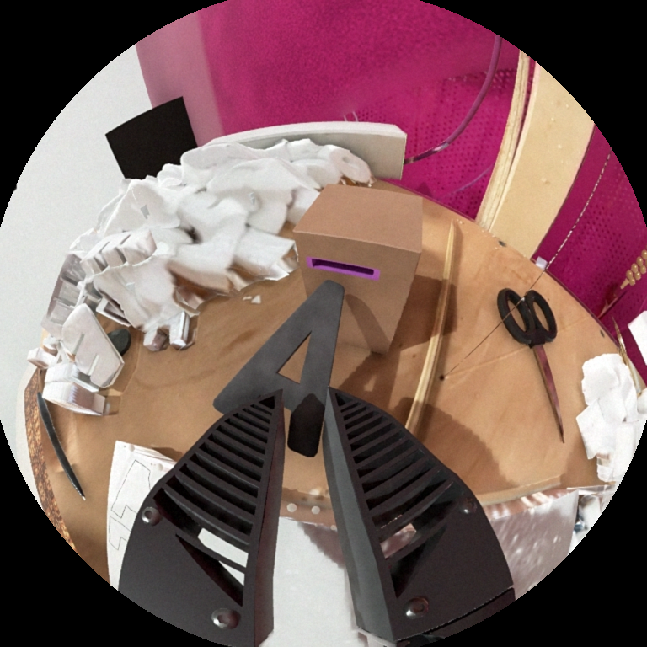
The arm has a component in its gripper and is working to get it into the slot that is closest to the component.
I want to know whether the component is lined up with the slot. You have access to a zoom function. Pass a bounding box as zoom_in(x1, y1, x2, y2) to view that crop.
zoom_in(220, 240, 400, 420)
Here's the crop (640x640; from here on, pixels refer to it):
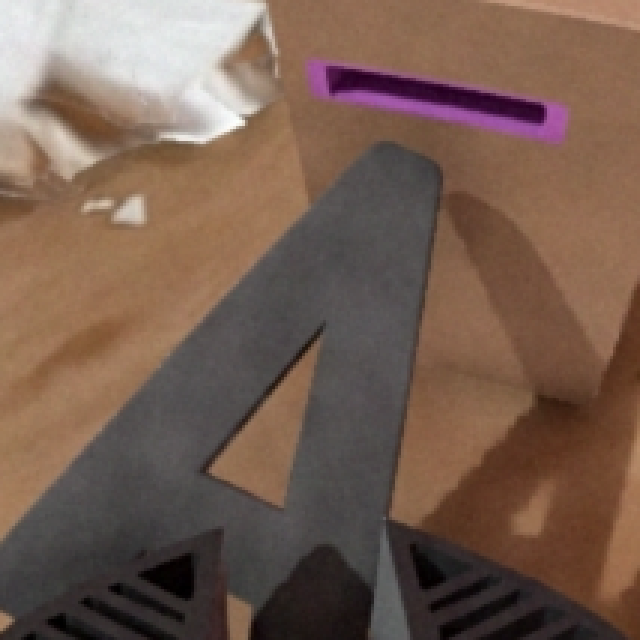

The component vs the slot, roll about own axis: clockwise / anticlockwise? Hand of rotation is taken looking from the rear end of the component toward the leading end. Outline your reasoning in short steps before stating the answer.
Across its leading end, its midline runs from (375,139) to (446,173)
Matched to the slot, that would run from (375,144) to (446,168)
So it's rolled about 15° clockwise
So: clockwise

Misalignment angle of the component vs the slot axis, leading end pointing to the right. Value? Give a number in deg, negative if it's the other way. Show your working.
Leading end at (410,156)
30 mm back along its center line: (277,421)
If it were straight, that would be at (308,416)
The difference has a component of 28.0 px to the left
At about 11.25 px/mm, that's 28.0 / 11.25 = 2.5 mm
Its rear end leans asin(2.5 / 30) = 5° that way, so its leading end points to the right
So: 5

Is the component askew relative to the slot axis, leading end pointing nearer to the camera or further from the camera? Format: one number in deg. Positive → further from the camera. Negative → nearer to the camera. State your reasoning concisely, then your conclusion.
If it were straight, the component would be seen about 51° from end-on
It's seen about 65° from end-on
Its rear end leans 65 - 51 = 14° further from the camera, so its leading end points nearer to the camera
So: -14

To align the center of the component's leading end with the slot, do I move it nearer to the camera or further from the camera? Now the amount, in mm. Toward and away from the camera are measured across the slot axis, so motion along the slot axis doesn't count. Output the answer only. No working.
nearer, 4.7 mm

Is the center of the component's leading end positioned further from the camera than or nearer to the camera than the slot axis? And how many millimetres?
further, 4.7 mm
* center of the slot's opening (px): (433,99)
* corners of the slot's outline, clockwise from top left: (324,64), (547,104), (543,137), (329,96)
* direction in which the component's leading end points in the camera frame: [0.43, -0.87, 0.26]
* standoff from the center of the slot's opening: 4.3 mm
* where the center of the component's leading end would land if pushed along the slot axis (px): (422,127)
